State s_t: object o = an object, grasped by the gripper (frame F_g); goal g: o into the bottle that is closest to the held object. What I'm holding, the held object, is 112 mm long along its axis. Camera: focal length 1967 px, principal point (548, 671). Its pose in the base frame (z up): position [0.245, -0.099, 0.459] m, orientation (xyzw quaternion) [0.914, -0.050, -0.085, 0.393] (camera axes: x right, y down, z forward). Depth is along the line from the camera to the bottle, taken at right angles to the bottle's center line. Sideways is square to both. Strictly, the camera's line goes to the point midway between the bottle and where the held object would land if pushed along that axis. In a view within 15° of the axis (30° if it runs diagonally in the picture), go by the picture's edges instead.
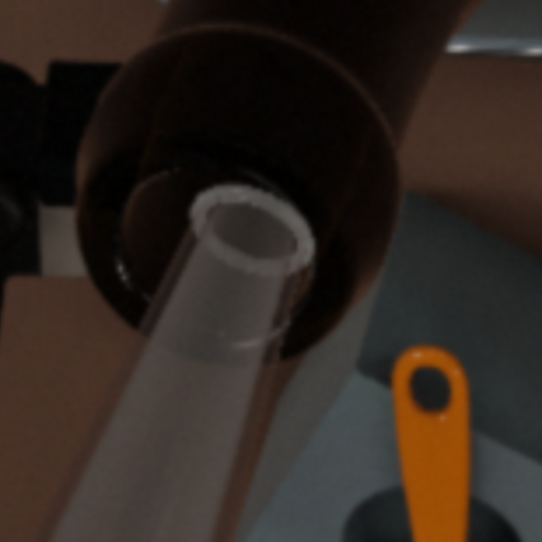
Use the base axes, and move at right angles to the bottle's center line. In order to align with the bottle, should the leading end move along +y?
no
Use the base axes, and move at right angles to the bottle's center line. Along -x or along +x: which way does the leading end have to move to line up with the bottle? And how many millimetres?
-x, 6 mm
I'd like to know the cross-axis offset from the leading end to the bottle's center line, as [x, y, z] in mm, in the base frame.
[-6.3, -5.0, 0.0]
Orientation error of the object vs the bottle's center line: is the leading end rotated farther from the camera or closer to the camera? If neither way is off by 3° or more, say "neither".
closer
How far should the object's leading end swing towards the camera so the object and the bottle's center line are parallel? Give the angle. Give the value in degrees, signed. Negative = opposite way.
-17.0
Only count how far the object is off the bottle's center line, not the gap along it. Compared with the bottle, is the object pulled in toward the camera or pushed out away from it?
Pulled in
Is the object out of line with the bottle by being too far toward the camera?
Yes
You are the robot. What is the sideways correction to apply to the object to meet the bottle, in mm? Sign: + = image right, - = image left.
-3 mm
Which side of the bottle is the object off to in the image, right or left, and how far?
Right, 3 mm
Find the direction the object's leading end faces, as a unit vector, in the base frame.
[0.16, 0.24, -0.96]
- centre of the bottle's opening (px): (213, 257)
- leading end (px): (254, 224)
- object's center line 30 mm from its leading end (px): (156, 478)
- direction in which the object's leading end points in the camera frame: [0.23, -0.87, 0.44]
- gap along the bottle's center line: 2 mm
